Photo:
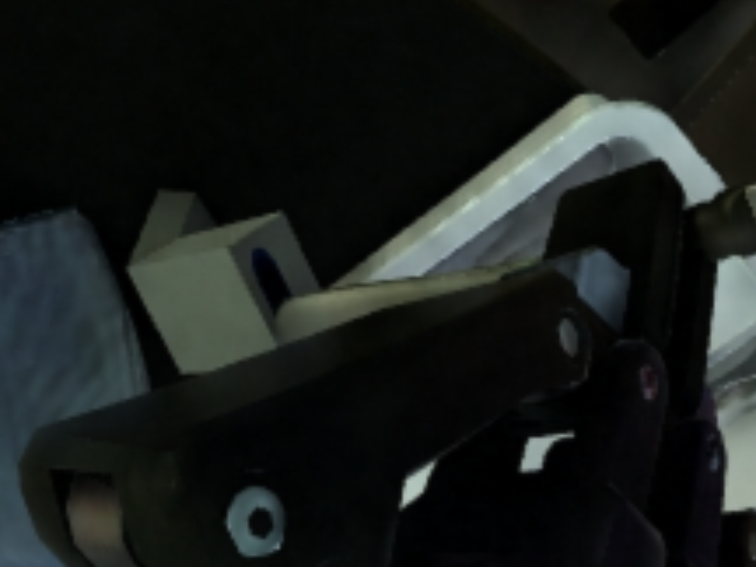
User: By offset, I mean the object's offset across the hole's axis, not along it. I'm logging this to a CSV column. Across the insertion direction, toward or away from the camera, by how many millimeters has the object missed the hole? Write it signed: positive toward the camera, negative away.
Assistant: 4.7
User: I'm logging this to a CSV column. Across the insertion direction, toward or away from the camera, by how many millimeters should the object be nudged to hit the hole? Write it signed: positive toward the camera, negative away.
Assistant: -4.7
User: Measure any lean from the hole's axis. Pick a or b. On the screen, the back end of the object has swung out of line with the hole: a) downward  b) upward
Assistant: b
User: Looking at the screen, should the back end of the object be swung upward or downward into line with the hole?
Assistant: downward
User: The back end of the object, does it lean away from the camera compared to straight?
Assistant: Yes
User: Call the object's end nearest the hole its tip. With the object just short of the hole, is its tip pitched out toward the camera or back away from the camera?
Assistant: Out toward the camera
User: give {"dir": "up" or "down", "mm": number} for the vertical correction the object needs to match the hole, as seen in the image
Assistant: {"dir": "up", "mm": 11.3}
